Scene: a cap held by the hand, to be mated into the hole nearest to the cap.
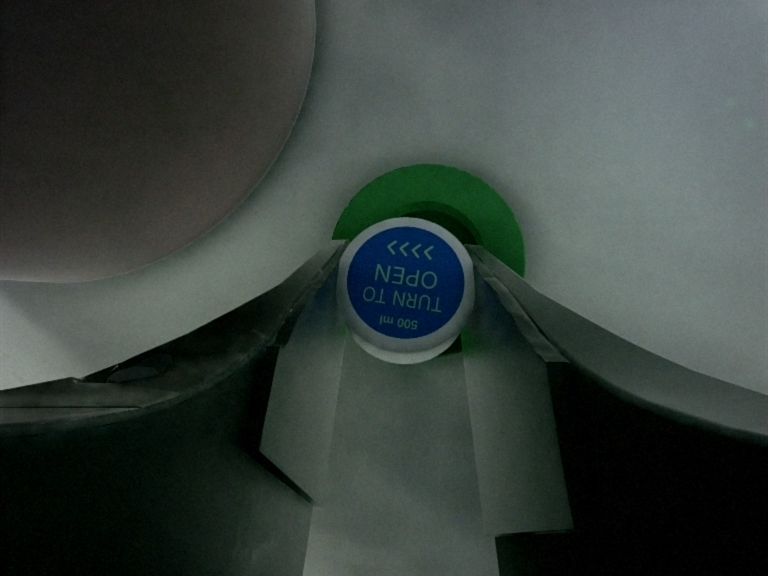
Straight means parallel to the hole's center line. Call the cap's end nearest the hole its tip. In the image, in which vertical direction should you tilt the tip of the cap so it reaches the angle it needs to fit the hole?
Up
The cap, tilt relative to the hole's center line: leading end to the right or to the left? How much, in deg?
4° left
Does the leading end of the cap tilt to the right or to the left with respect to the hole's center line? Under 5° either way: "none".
none
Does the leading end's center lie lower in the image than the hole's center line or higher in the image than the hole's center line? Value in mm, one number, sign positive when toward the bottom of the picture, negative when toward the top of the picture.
12.4
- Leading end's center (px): (404, 300)
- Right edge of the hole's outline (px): (485, 257)
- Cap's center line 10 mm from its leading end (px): (405, 289)
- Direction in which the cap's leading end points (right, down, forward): [0.03, 0.28, 0.96]
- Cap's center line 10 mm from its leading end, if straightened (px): (402, 297)
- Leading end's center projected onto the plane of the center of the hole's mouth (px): (407, 304)
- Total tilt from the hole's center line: 11°
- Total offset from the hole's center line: 13.4 mm
